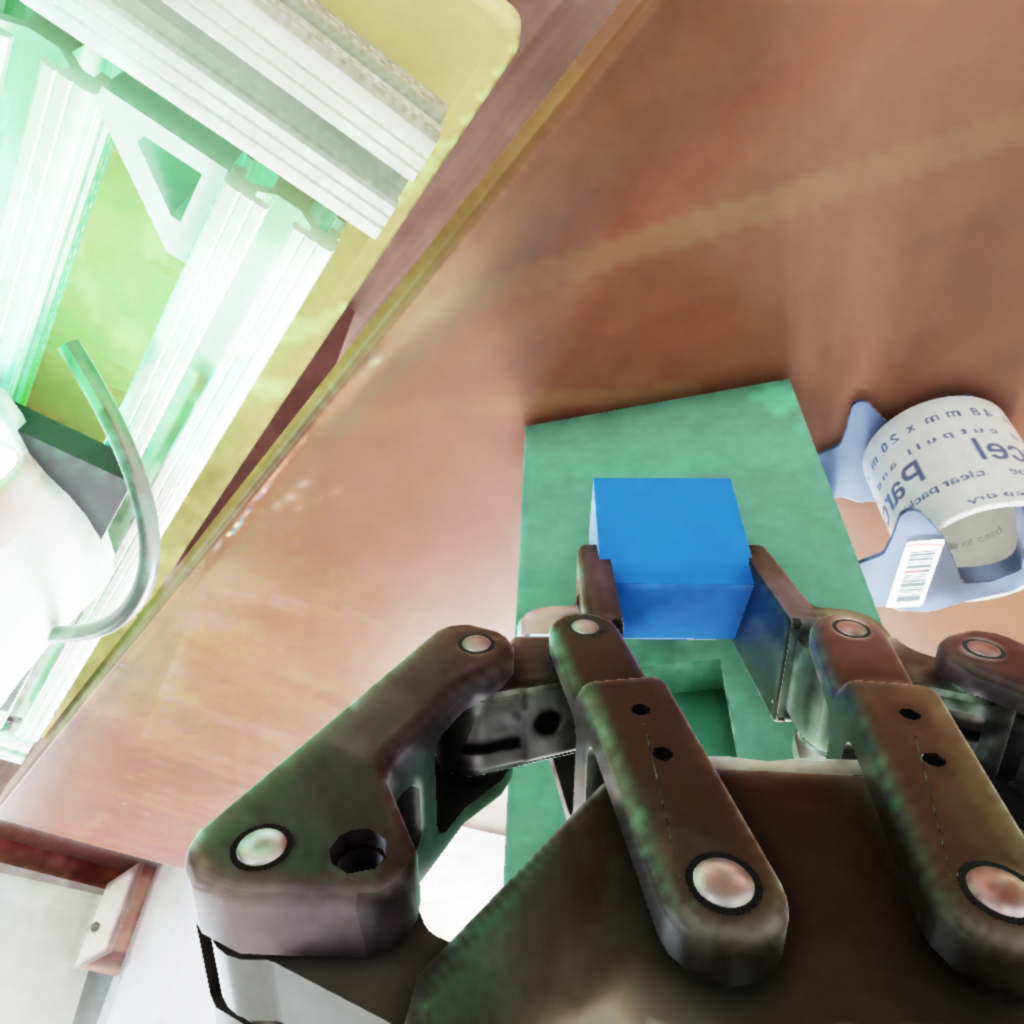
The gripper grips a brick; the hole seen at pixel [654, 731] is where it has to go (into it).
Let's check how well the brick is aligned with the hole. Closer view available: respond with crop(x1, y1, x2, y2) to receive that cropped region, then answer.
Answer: crop(470, 420, 900, 850)
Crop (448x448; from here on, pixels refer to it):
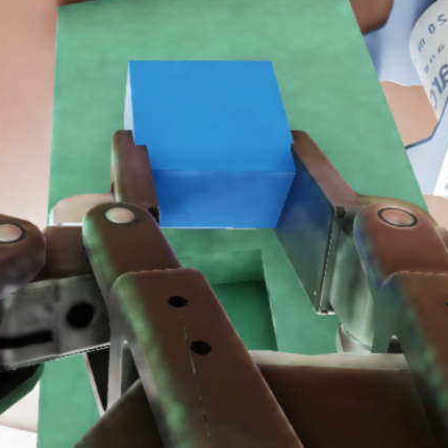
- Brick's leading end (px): (195, 182)
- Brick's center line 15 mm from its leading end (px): (203, 139)
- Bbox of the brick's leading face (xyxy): [132, 137, 265, 232]
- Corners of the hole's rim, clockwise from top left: (112, 264), (261, 248), (289, 397), (116, 409)
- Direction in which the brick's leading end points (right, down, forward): [0.02, 0.71, 0.71]

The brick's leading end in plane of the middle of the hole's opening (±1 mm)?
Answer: No
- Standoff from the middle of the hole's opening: 0.0226 m
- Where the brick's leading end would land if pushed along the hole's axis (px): (206, 237)

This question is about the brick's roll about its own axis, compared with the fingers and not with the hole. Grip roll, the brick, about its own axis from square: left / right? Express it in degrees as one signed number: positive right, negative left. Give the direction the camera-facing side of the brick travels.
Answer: 0

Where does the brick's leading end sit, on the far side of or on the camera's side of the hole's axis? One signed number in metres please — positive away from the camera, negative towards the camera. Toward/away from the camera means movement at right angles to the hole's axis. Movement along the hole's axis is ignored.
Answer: 0.0228

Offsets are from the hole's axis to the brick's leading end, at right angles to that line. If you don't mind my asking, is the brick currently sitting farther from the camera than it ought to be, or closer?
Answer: farther

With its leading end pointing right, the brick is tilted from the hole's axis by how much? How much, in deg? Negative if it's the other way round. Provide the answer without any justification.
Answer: -14

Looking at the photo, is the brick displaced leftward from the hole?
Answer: No
